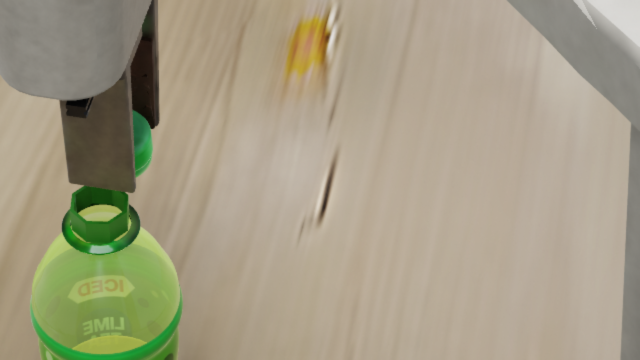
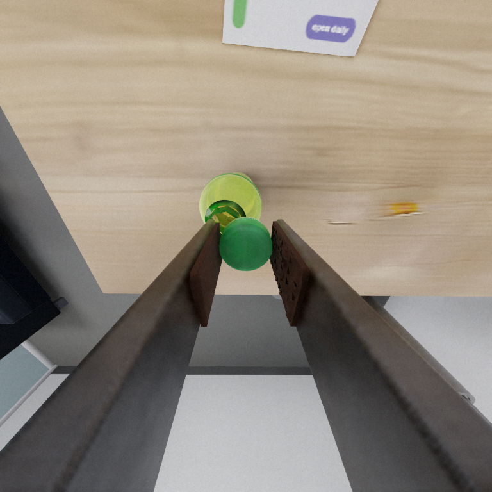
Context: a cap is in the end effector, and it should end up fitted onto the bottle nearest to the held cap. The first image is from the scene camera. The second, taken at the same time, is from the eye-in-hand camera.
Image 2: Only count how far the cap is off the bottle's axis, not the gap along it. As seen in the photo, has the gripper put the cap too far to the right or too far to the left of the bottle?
It has put it too far to the right.
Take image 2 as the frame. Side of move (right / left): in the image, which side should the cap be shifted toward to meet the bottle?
Left
